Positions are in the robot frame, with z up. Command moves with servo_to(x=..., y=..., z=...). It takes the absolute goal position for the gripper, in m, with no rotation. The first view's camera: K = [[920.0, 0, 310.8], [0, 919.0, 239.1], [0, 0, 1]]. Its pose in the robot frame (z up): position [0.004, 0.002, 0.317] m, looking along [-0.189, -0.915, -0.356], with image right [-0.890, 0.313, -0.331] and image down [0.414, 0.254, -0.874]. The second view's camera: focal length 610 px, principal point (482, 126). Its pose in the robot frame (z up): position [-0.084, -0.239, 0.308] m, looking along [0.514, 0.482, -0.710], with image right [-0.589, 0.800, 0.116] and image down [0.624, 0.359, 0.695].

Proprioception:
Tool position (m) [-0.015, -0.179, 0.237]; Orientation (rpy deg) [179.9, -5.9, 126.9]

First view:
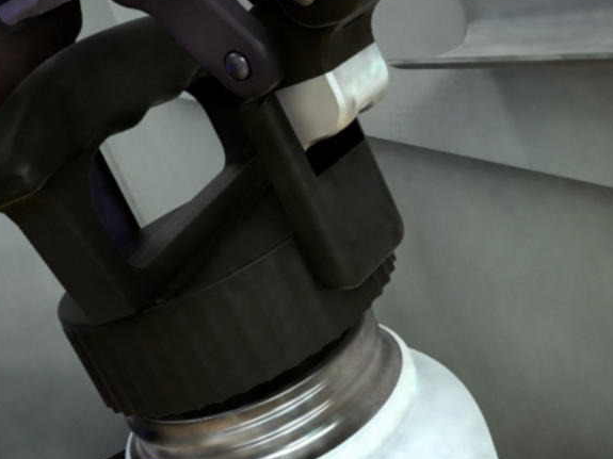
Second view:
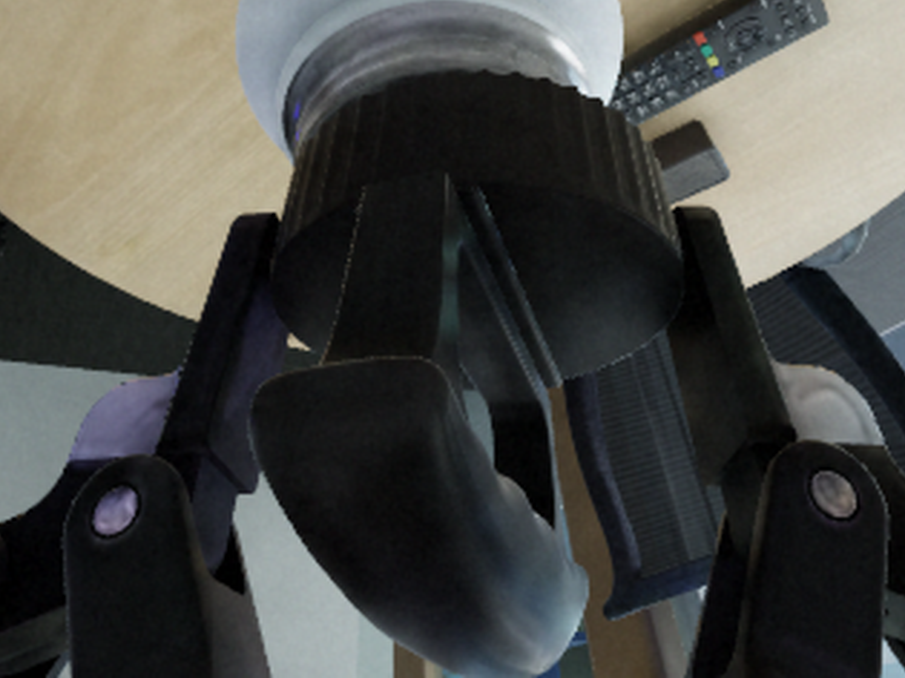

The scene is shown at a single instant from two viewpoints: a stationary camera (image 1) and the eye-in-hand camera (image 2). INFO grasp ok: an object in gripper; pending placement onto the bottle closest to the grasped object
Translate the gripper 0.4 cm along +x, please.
servo_to(x=-0.011, y=-0.179, z=0.237)
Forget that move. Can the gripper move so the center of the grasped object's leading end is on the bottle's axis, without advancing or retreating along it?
servo_to(x=-0.012, y=-0.183, z=0.237)
